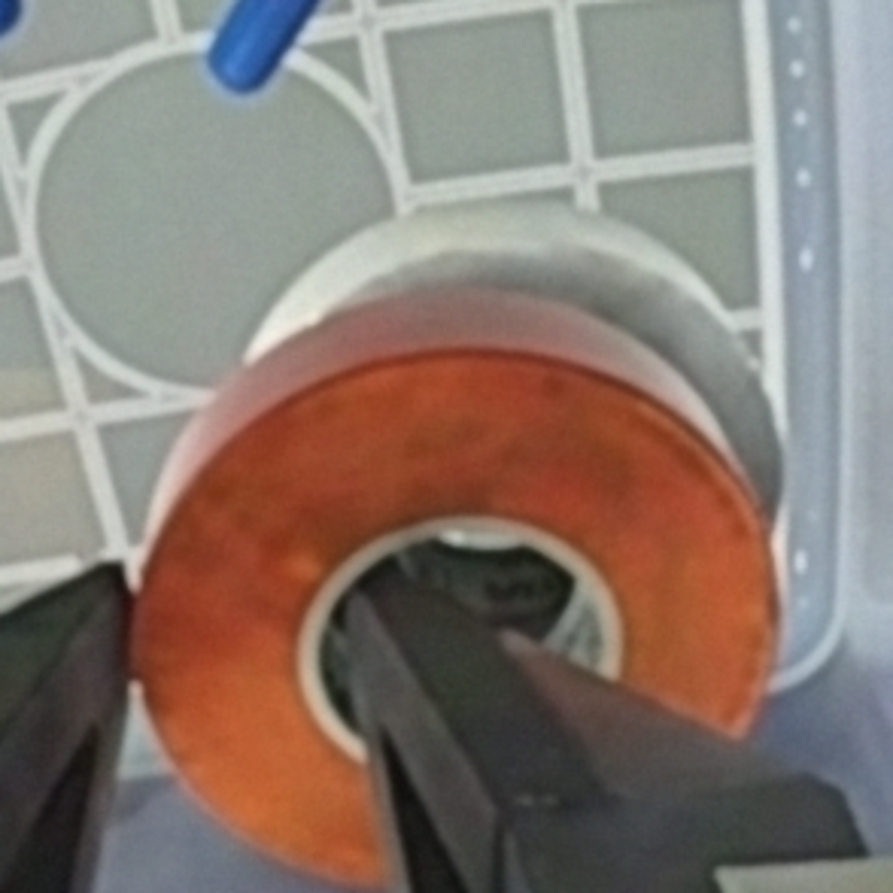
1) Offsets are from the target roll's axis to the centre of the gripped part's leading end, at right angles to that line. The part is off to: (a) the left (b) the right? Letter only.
a
